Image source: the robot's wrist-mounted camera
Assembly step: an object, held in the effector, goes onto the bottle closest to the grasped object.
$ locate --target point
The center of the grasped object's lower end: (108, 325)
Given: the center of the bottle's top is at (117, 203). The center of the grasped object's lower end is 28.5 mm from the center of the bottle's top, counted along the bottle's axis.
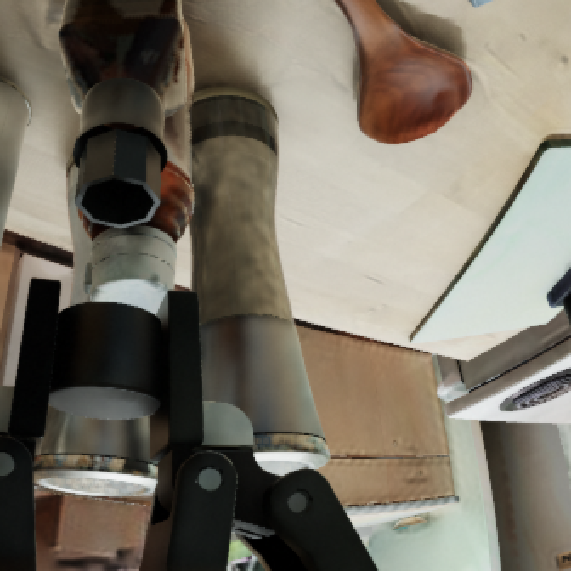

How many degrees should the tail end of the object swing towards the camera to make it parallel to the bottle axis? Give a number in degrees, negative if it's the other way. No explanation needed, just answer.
1
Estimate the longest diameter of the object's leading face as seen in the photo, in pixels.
108 px
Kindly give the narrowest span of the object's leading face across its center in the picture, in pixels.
45 px
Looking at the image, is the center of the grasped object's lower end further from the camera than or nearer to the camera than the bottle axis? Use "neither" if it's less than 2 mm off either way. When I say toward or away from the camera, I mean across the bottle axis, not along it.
further
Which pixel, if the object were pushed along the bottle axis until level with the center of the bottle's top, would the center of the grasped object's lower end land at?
(115, 230)
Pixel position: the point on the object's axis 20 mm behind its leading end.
(103, 404)
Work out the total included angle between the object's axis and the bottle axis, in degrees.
1°
